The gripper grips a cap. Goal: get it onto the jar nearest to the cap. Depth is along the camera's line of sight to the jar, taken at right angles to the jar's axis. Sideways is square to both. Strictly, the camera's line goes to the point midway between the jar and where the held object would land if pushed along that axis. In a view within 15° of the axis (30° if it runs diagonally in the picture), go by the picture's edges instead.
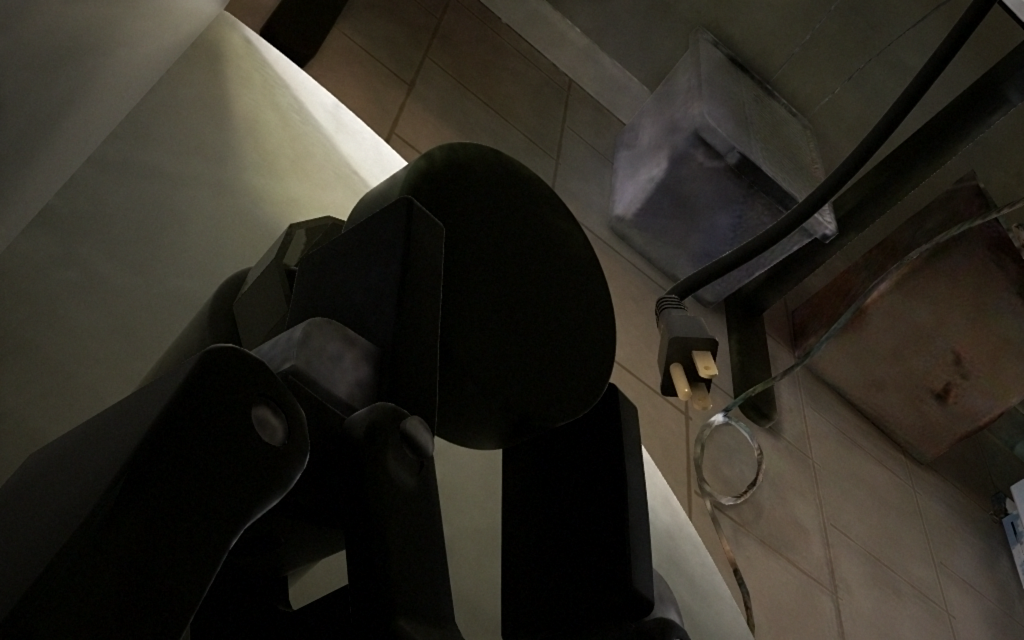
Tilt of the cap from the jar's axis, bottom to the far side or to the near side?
Far side

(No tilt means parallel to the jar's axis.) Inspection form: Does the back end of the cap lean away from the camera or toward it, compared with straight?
The back end leans 12° toward the camera.

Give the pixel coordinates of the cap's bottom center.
(451, 312)

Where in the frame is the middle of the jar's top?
(382, 311)

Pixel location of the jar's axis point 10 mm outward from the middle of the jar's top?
(421, 270)

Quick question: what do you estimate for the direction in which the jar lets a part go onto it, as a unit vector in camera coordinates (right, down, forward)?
[-0.64, 0.60, 0.48]

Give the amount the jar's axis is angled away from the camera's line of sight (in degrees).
57°

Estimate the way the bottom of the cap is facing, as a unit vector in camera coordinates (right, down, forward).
[-0.69, 0.36, 0.63]

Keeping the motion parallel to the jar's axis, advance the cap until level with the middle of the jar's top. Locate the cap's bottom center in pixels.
(421, 343)

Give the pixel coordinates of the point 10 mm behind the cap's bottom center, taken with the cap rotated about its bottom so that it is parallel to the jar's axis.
(493, 271)

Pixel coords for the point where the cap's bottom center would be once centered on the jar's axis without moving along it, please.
(412, 280)
